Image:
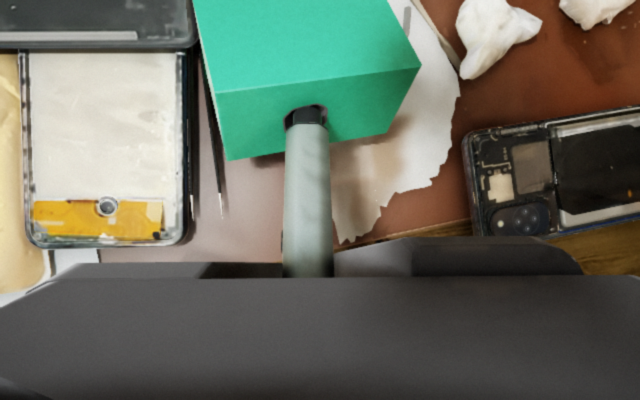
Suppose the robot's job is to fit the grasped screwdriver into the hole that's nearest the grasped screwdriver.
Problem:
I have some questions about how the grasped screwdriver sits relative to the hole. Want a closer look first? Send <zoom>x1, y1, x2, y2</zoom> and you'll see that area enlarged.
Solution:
<zoom>190, 70, 410, 290</zoom>
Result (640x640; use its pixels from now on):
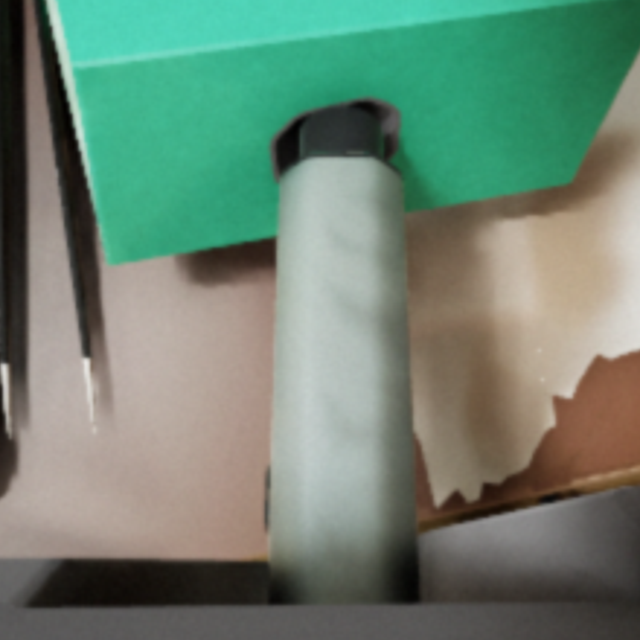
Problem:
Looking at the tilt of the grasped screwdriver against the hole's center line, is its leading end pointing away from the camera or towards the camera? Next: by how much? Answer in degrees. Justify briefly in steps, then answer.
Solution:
If it were straight, the grasped screwdriver would be seen about 55° from end-on
It's seen about 47° from end-on
Its rear end leans 55 - 47 = 8° towards the camera, so its leading end points away from the camera
Final answer: Away, 8°
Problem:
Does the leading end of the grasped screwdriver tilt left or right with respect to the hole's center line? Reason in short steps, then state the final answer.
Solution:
Leading end at (341, 130)
50 mm back along its center line: (343, 448)
If it were straight, that would be at (453, 448)
The difference has a component of 102.0 px left
At about 8.23 px/mm, that's 102.0 / 8.23 = 12.4 mm
Its rear end leans asin(12.4 / 50) = 14° that way, so its leading end points right
Final answer: Right
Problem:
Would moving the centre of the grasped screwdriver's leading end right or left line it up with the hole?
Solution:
Left
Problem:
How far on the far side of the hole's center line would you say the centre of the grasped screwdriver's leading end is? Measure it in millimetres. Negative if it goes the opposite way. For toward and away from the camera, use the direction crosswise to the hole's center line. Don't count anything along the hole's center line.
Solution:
-5.5
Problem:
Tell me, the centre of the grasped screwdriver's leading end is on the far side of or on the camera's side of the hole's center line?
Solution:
Camera's side
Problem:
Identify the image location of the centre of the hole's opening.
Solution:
(336, 146)
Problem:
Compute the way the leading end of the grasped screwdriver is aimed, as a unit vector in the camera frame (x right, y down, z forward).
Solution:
[-0.02, -0.87, 0.49]
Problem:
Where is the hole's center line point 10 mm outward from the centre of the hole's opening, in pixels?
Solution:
(355, 201)
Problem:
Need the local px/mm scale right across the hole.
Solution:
6.8
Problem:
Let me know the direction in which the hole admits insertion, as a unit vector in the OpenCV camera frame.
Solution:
[-0.29, -0.88, 0.37]
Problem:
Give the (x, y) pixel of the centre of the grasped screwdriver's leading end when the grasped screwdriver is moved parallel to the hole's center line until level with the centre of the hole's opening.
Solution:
(338, 122)
